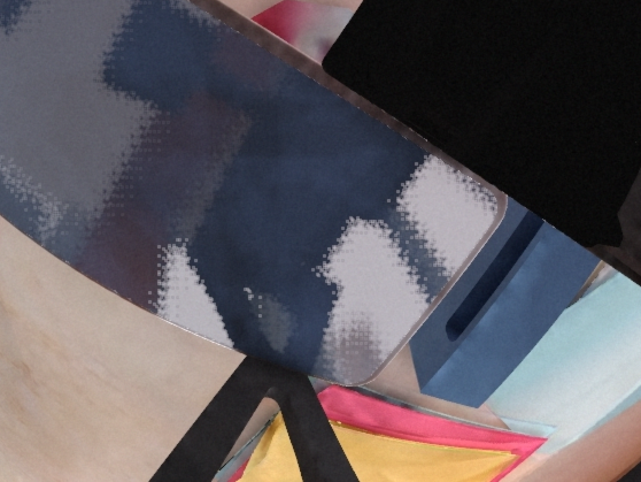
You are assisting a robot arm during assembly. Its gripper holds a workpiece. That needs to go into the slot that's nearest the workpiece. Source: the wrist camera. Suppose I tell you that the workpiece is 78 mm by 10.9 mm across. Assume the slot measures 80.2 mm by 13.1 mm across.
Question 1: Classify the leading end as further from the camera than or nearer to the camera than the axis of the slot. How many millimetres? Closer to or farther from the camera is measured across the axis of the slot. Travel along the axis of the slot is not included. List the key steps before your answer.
Leading end at (432, 300), slot at (507, 256)
Gap along the axis ≈ 29.7 mm
Pushed straight in, it lands at (507, 332)
Its miss has a component of 33.8 px nearer to the camera
Scale that way ≈ 1.68 px/mm
Offset = 33.8 / 1.68 = 20.1 mm
=> Nearer, 20.1 mm
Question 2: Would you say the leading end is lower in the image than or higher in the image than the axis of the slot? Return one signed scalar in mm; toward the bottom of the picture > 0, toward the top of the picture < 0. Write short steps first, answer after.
Leading end at (432, 300), slot at (507, 256)
Gap along the axis ≈ 29.7 mm
Pushed straight in, it lands at (507, 332)
Its miss has a component of 68.8 px toward the bottom of the picture
Scale that way ≈ 2.89 px/mm
Offset = 68.8 / 2.89 = 23.8 mm
=> 23.8
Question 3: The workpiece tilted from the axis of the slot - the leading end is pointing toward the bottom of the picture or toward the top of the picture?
Up
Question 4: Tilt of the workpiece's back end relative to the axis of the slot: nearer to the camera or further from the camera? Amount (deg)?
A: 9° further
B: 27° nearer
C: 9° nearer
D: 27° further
C
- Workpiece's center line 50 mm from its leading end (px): (268, 229)
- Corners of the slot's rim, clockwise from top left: (560, 161), (578, 169), (451, 345), (443, 326)
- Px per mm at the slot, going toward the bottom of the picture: 2.7
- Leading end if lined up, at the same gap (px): (443, 220)
